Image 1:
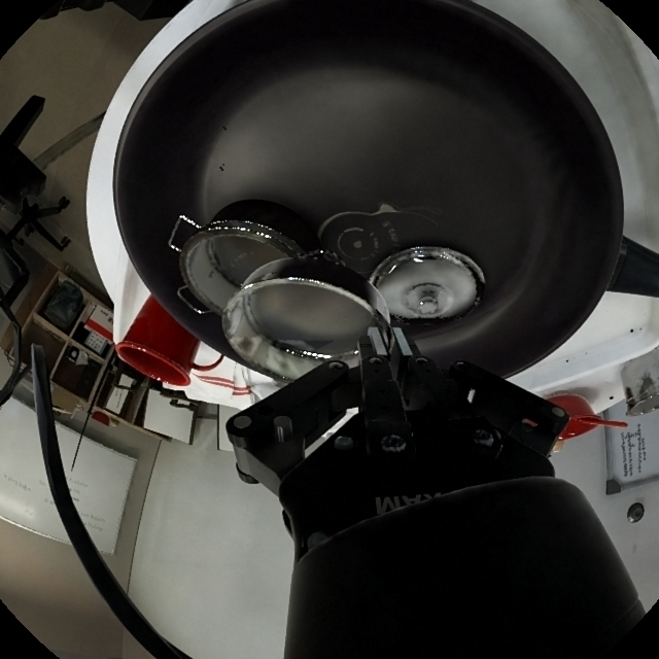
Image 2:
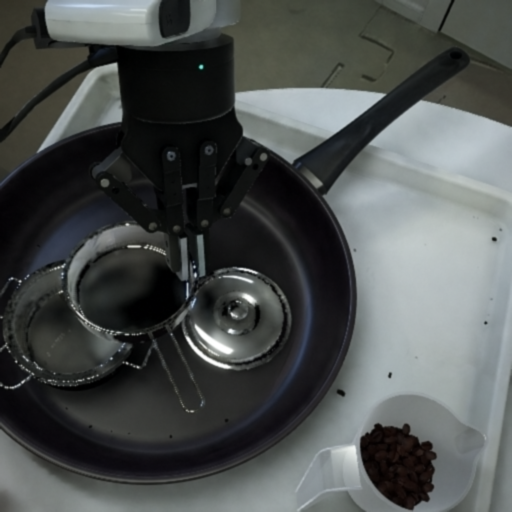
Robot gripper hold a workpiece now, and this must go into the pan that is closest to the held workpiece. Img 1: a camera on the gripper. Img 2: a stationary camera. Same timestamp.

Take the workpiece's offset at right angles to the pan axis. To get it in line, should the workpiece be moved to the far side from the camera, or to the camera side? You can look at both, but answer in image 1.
To the camera side, 12.9 mm.
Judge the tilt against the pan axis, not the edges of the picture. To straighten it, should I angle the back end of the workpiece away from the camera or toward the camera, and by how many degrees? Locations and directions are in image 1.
Away from the camera, 6 degrees
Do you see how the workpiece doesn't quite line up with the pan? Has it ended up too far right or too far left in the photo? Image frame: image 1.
It's ended up too far left.
